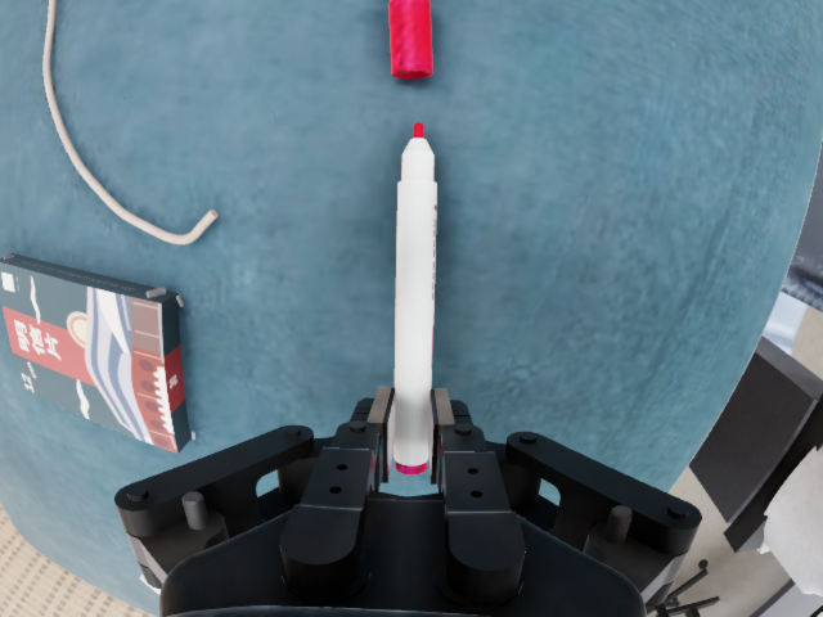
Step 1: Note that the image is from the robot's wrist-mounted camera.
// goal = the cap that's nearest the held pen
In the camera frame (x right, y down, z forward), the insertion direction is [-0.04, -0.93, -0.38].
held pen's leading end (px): [418, 122]
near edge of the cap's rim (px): [412, 71]
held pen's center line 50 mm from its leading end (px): [415, 252]
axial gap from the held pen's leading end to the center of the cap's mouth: 19.2 mm
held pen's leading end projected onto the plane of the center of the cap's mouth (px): [416, 74]
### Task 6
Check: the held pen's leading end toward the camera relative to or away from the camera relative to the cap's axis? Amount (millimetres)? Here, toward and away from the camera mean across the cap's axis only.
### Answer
Unclear from this view: somewhere between 2.0 mm toward and 10.0 mm away. A closer look or another angle would help.
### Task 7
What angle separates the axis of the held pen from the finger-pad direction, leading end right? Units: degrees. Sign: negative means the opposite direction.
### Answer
0
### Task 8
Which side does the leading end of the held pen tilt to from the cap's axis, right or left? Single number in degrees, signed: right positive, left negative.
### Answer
+3
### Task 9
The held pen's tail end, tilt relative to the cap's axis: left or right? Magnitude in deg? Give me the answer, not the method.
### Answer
left, 3°
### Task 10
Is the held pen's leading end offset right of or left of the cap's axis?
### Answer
right
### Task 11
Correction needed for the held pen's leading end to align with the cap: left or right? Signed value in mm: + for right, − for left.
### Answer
-1.6
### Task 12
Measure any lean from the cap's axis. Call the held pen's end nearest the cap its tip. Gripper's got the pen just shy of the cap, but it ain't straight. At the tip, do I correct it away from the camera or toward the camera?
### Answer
Toward
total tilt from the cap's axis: 16°
